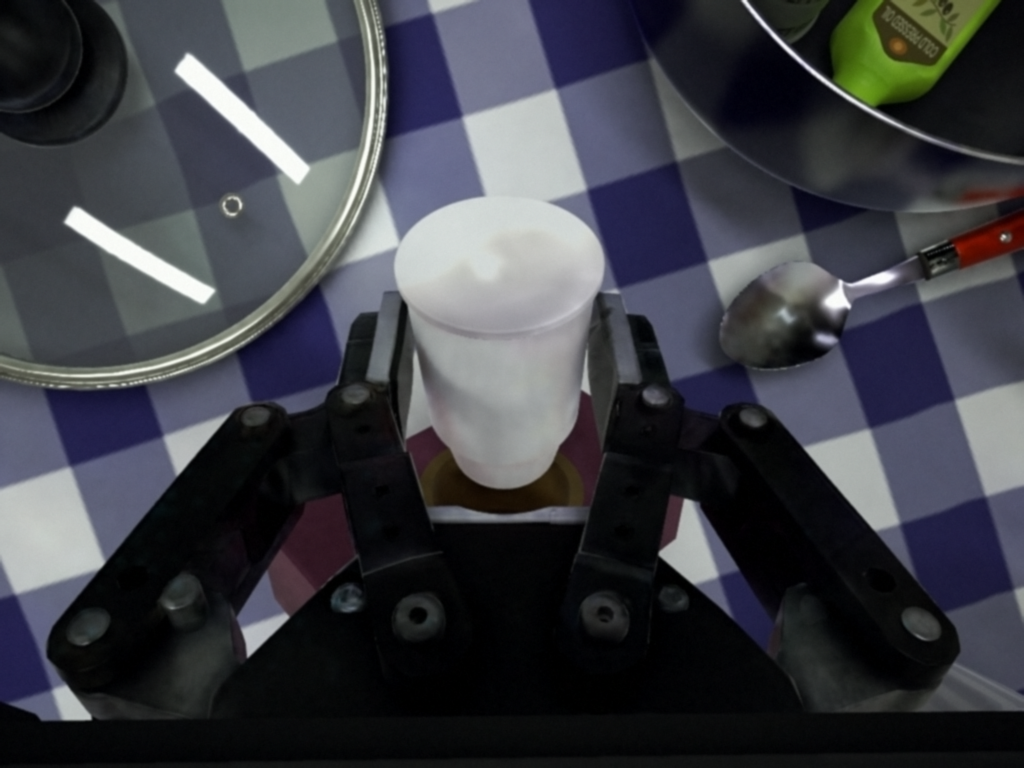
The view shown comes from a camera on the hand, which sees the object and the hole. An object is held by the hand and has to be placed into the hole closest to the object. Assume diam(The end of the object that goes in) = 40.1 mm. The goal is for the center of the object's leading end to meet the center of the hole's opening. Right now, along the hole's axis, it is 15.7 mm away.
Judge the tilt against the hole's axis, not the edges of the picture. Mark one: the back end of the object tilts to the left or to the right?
left
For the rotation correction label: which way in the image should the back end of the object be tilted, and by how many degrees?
Right, 2°
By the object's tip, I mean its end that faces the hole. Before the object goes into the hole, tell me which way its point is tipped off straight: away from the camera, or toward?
Away
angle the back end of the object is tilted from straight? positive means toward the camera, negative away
+12°
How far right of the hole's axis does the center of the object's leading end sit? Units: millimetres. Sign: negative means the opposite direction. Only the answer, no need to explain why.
1.0
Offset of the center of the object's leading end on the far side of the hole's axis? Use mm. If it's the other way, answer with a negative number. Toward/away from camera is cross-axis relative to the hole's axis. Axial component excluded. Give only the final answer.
-0.5
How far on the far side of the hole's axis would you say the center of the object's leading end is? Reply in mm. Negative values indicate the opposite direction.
-0.5
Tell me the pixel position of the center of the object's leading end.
(504, 450)
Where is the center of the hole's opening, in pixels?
(500, 488)
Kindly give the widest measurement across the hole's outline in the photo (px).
139
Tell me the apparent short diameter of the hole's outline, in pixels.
98
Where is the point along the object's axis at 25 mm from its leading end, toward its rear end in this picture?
(503, 393)
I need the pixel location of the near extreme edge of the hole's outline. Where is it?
(500, 541)
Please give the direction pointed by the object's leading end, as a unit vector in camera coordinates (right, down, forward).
[0.01, 0.66, 0.75]
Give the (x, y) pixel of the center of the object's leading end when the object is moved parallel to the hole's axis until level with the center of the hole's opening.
(504, 490)
